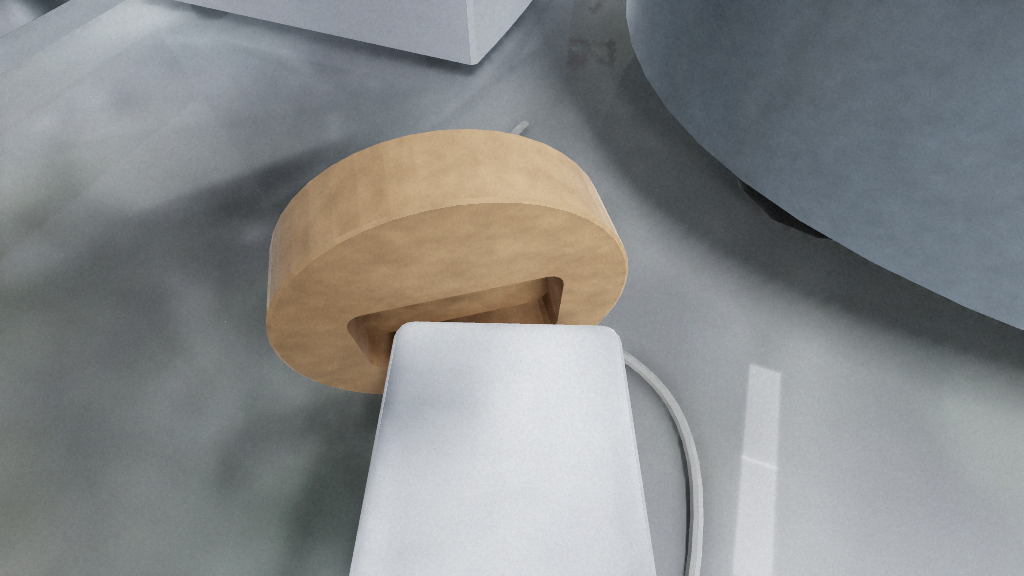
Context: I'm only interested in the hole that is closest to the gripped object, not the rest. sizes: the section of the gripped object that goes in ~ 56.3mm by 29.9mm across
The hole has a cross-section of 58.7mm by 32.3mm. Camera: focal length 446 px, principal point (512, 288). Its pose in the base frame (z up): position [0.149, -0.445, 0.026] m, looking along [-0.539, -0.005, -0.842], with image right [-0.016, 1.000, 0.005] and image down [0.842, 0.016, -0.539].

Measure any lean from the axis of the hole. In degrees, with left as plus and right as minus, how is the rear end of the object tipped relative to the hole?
+15°
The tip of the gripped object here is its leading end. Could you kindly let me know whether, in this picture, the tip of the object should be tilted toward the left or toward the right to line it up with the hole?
The tip should be tilted toward the left.
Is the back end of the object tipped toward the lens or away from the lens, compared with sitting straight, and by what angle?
Toward the lens, 4°
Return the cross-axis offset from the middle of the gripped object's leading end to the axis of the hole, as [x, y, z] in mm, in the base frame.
[2.8, -10.3, -3.3]
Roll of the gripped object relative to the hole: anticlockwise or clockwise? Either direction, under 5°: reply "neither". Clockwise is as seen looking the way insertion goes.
neither
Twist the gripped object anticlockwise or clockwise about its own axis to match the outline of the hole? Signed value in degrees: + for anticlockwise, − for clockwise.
1
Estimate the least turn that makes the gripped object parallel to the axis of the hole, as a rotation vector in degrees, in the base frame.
[-1, 3, 15]
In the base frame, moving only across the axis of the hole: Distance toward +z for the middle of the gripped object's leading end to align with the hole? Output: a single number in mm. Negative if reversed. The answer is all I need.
-3
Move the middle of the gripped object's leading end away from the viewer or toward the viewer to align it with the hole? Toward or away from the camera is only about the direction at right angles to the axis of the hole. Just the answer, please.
away
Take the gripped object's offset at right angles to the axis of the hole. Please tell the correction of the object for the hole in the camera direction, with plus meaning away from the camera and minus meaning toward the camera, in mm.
+3 mm
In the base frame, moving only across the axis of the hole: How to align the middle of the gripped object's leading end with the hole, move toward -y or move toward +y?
-y
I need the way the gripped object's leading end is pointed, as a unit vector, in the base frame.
[-1.00, -0.01, -0.06]
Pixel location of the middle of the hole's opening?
(463, 324)
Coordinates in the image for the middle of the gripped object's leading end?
(508, 344)
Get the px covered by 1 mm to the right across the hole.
3.5
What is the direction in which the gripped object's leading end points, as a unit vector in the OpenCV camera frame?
[0.01, -0.81, 0.59]
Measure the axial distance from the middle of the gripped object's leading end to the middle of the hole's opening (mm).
11 mm
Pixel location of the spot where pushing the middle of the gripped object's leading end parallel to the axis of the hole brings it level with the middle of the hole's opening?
(499, 311)
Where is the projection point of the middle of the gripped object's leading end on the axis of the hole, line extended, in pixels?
(470, 358)
